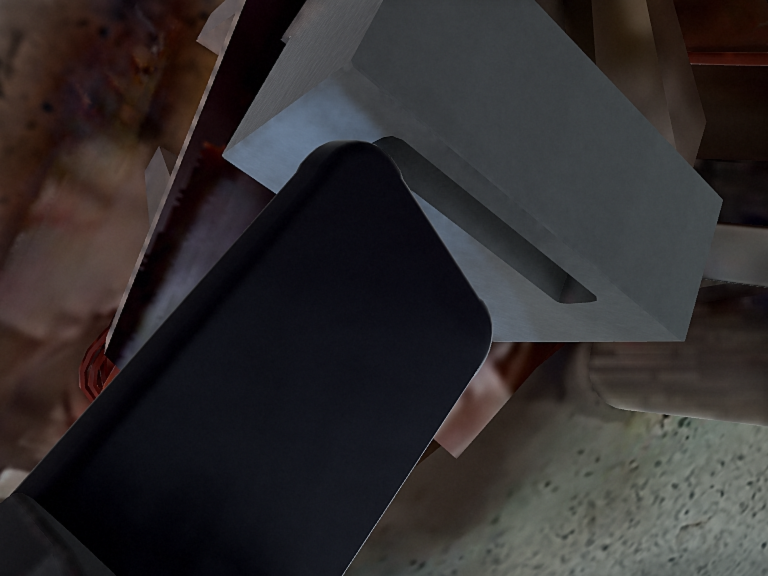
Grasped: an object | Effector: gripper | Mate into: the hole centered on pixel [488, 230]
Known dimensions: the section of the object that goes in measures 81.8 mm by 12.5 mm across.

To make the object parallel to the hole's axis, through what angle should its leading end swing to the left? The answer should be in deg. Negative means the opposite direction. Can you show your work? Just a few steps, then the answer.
Leading end at (432,237)
50 mm back along its center line: (319,386)
If it were straight, that would be at (357,409)
The difference has a component of 43.4 px to the left
At about 4.11 px/mm, that's 43.4 / 4.11 = 10.6 mm
Its back end leans asin(10.6 / 50) = 12° that way, so its leading end points to the right
Final answer: +12
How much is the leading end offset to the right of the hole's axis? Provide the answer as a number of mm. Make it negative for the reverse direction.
-13.4
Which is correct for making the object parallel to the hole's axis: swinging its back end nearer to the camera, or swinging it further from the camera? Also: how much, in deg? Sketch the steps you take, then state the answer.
If it were straight, the object would be seen about 66° from end-on
It's seen about 64° from end-on
Its back end leans 66 - 64 = 2° nearer to the camera, so its leading end points further from the camera
Final answer: 2° further
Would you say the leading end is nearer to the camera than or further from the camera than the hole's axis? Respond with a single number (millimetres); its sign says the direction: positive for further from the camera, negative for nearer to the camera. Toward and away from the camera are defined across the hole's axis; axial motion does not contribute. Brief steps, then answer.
Leading end at (432,237), hole at (488,230)
Gap along the axis ≈ 14.3 mm
Pushed straight in, it lands at (451,193)
Its miss has a component of 20.3 px nearer to the camera
Scale that way ≈ 1.66 px/mm
Offset = 20.3 / 1.66 = 12.2 mm
Final answer: -12.2
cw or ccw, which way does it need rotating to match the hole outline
ccw
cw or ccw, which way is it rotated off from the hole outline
cw
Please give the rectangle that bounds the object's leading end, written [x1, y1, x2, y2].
[354, 139, 497, 318]
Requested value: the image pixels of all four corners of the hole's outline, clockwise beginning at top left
(358,149), (393,132), (602,301), (559,304)
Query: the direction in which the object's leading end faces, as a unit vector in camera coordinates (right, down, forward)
[0.57, -0.75, 0.33]
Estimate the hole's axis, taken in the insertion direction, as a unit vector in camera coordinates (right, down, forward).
[0.39, -0.86, 0.32]
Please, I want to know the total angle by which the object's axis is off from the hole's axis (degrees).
12
